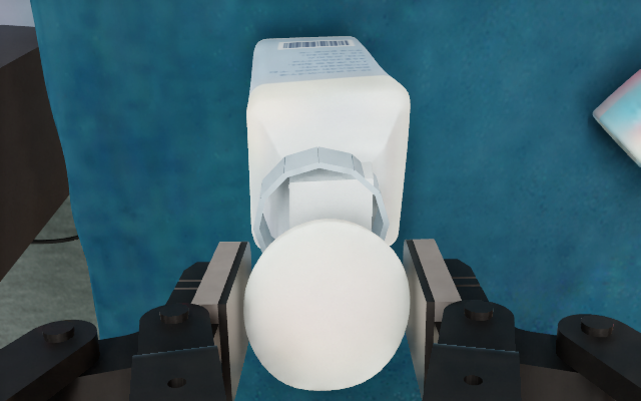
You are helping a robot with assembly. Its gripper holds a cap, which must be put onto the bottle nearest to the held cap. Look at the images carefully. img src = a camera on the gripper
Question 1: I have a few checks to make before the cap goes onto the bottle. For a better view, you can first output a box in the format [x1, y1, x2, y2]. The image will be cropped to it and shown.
[100, 21, 480, 401]
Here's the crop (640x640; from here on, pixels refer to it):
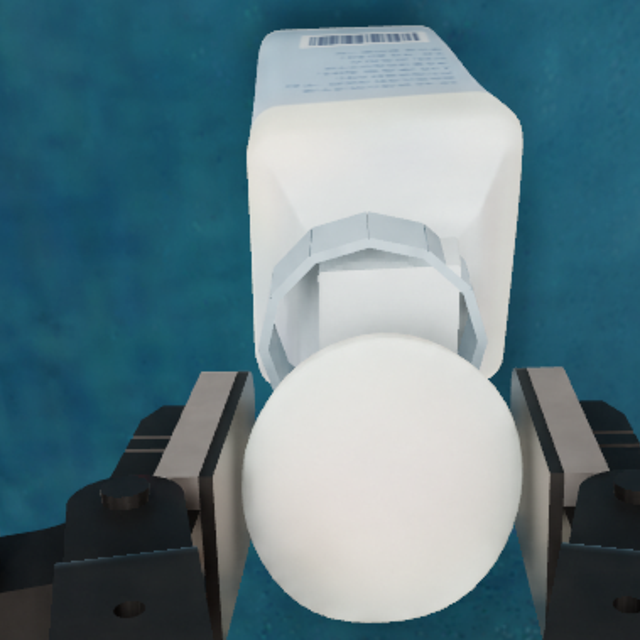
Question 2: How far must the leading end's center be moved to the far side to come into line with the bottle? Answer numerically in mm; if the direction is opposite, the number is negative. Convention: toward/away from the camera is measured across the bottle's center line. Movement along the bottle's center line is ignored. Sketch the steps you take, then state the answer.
Leading end at (381, 468), bottle at (374, 344)
Gap along the axis ≈ 10.8 mm
Pushed straight on, it lands at (378, 428)
Its miss has a component of 84.6 px to the far side
Scale that way ≈ 6.23 px/mm
Offset = 84.6 / 6.23 = 13.6 mm
So: -13.6
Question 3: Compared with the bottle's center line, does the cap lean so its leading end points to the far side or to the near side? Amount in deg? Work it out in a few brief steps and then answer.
Leading end at (381, 468)
10 mm back along its center line: (381, 481)
If it were straight, that would be at (383, 508)
The difference has a component of 24.4 px to the near side
At about 6.64 px/mm, that's 24.4 / 6.64 = 3.7 mm
Its back end leans asin(3.7 / 10) = 22° that way, so its leading end points to the far side
So: 22 deg to the far side
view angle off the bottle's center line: 25 deg
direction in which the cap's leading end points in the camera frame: [0.00, -0.03, 1.00]
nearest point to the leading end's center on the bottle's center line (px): (376, 379)
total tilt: 22 deg
